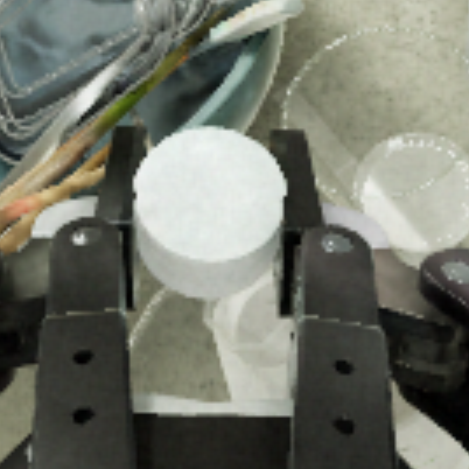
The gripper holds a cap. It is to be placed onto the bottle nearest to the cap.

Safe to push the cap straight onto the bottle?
Not yet. Tilt the cap's back end 26.5° left and 2.9° down in the image, pivoting on its leading end. Move the cap 6.3 mm left and 2.8 mm down in the image. Then slide it straight on.
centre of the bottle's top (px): [247, 300]
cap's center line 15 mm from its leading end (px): [210, 194]
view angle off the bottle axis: 27.3°
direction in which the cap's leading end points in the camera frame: [0.00, 0.61, 0.79]
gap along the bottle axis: 38.2 mm
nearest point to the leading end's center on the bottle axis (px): [180, 247]
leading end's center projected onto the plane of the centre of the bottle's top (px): [270, 285]
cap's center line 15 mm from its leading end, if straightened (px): [175, 201]
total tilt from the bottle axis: 26.7°
